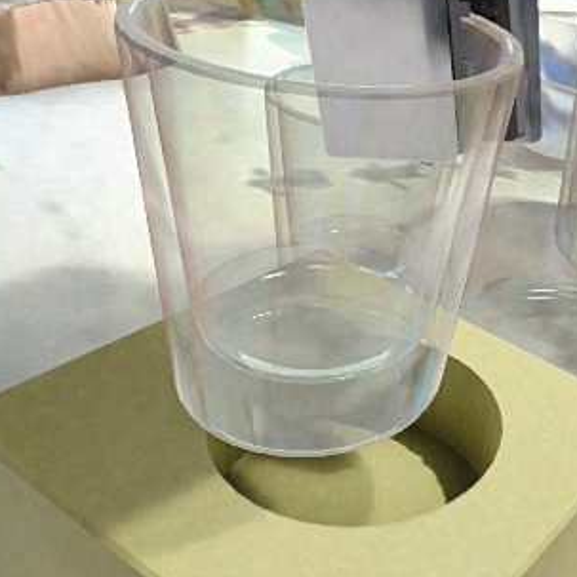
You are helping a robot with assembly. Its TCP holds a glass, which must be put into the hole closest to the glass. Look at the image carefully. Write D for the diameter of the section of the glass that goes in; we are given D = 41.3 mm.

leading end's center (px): (314, 374)
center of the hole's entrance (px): (360, 416)
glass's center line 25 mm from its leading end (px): (322, 228)
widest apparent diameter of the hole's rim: 297 px
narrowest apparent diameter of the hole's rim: 193 px
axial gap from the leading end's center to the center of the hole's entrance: 3 mm
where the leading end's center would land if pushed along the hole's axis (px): (313, 392)
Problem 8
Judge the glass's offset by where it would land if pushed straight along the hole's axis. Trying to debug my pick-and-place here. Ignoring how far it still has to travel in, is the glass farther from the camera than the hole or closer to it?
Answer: Farther
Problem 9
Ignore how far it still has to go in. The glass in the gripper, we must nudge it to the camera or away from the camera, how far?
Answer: To the camera, 6 mm.
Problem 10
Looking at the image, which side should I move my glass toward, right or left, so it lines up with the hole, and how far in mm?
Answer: Right, 7 mm
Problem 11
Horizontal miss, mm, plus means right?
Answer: -7 mm
